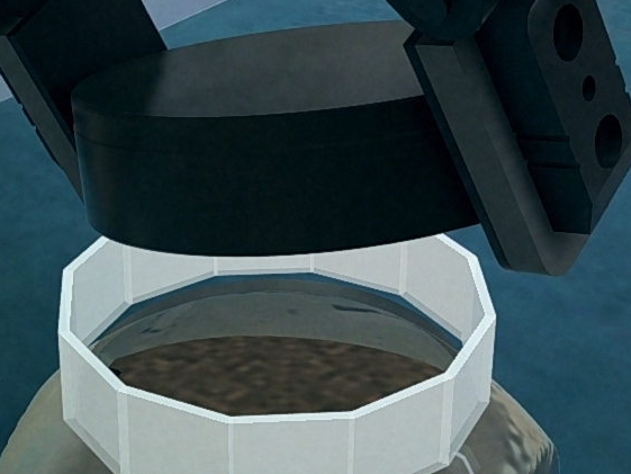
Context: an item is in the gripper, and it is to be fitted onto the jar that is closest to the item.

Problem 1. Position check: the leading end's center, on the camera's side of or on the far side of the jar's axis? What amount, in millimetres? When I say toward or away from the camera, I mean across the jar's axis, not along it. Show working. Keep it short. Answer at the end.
Leading end at (328, 185), jar at (276, 292)
Gap along the axis ≈ 11.3 mm
Pushed straight on, it lands at (326, 257)
Its miss has a component of 35.5 px away from the camera
Scale that way ≈ 3.9 px/mm
Offset = 35.5 / 3.9 = 9.1 mm
Answer: far side, 9.1 mm
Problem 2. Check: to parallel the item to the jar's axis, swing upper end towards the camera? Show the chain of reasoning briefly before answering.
If it were straight, the item would be seen about 61° from end-on
It's seen about 76° from end-on
Its upper end leans 76 - 61 = 15° away from the camera, so its leading end points towards the camera
Answer: yes
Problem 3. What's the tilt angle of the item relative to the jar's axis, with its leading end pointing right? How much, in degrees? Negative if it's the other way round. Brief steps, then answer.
Leading end at (328, 185)
10 mm back along its center line: (320, 113)
If it were straight, that would be at (329, 119)
The difference has a component of 9.2 px left
At about 7.52 px/mm, that's 9.2 / 7.52 = 1.2 mm
Its upper end leans asin(1.2 / 10) = 7° that way, so its leading end points right
Answer: 7
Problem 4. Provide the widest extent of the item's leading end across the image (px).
483 px
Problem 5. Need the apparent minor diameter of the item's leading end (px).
119 px
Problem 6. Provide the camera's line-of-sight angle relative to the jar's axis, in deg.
58 deg
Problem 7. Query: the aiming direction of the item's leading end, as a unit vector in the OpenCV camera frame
[0.10, 0.97, 0.23]
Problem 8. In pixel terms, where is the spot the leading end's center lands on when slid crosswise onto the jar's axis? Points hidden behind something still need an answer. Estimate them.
(277, 218)
